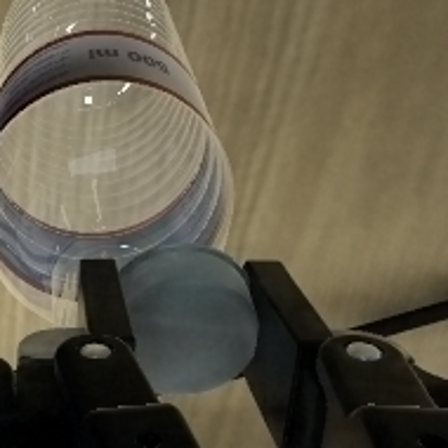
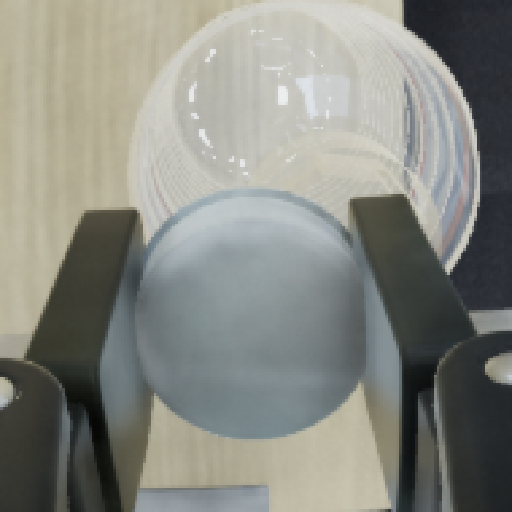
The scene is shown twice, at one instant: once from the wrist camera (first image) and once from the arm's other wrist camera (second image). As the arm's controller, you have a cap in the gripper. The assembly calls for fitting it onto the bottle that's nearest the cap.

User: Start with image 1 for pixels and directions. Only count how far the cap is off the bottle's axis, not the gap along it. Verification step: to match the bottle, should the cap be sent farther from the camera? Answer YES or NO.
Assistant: YES
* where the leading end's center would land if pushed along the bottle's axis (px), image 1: [175, 299]
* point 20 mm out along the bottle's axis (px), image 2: [372, 300]
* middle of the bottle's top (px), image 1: [113, 319]
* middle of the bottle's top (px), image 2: [344, 247]
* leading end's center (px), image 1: [177, 306]
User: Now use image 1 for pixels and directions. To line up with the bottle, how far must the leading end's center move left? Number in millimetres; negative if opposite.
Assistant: 12.8
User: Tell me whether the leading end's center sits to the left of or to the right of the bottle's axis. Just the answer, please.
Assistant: right
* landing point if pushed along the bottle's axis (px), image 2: [251, 294]
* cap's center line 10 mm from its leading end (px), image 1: [184, 336]
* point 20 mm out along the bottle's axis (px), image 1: [120, 382]
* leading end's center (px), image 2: [252, 300]
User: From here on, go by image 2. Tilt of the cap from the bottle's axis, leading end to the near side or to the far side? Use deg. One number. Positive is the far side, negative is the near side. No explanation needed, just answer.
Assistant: -1
